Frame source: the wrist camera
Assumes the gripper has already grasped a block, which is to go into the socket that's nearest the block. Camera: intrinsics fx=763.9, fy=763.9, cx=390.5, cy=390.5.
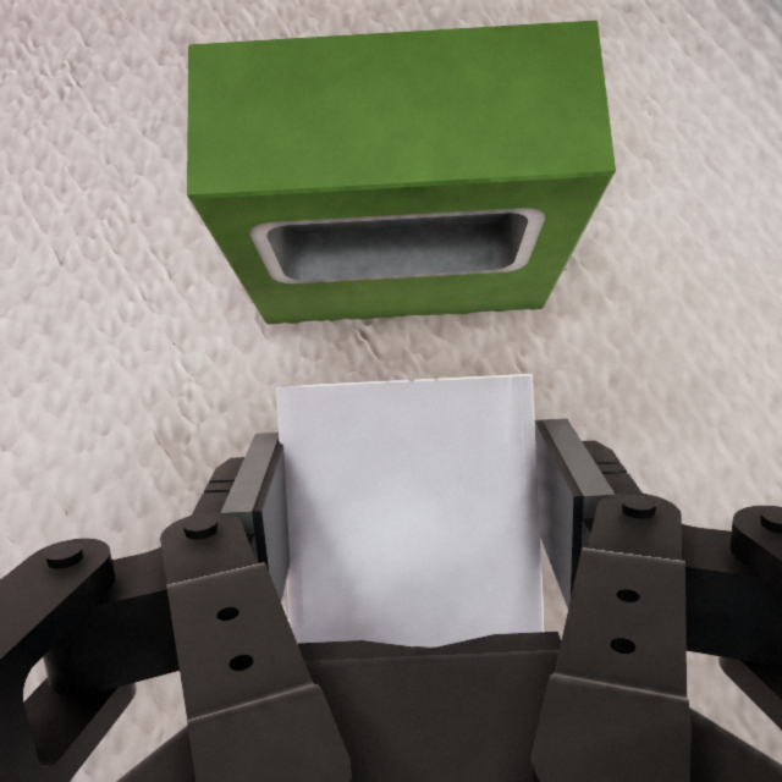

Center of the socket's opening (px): (398, 249)
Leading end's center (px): (408, 380)
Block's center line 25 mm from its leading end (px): (414, 503)
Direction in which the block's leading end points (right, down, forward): [-0.05, -1.00, -0.03]
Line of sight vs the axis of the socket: 67.1 degrees
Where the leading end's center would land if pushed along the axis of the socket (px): (400, 241)
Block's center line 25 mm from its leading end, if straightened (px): (414, 505)
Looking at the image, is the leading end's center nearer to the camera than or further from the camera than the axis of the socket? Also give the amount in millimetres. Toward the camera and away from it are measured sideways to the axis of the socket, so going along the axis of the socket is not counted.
4.1 mm nearer
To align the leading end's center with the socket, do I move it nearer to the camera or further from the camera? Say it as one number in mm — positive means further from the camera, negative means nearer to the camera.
4.1
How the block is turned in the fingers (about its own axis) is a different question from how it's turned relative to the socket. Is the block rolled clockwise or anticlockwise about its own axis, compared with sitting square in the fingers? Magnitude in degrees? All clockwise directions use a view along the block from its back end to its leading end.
10.4 degrees anticlockwise
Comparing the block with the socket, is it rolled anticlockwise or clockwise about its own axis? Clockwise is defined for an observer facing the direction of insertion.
Anticlockwise
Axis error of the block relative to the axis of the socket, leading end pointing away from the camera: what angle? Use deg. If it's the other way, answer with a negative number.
-14.0
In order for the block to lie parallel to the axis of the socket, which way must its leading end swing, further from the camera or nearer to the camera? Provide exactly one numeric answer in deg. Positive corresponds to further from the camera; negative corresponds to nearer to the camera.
14.0
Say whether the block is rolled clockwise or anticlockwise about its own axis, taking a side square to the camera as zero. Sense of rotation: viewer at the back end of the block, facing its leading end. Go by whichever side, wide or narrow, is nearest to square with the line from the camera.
Anticlockwise
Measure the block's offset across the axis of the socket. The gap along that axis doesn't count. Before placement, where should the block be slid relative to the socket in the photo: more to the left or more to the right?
It should be slid more to the left.
